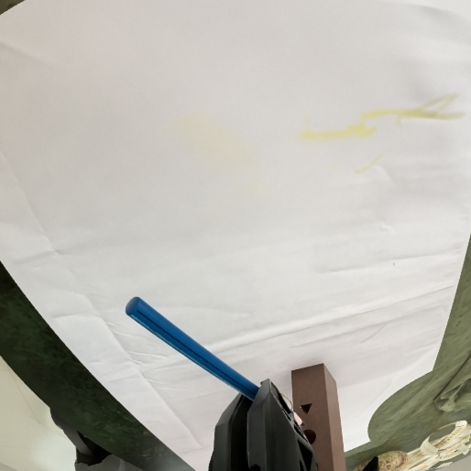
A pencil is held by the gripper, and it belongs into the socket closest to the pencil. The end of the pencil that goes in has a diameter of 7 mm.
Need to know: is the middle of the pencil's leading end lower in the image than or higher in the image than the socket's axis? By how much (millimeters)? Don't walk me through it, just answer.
Higher, 3 mm
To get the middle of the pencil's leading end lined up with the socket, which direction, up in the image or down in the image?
Down
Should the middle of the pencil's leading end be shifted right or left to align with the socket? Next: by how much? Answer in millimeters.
Left, 3 mm
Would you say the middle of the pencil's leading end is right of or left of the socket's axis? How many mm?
Right, 3 mm
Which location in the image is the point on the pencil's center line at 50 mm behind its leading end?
(261, 397)
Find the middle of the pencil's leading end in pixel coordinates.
(304, 425)
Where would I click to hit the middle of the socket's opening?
(308, 437)
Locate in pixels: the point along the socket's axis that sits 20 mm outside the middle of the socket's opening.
(296, 428)
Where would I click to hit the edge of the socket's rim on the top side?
(307, 429)
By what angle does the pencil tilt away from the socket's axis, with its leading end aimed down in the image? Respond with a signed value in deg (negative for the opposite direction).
-1
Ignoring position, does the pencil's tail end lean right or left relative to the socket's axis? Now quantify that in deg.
Left, 4°
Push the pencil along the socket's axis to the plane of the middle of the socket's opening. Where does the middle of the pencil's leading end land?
(311, 431)
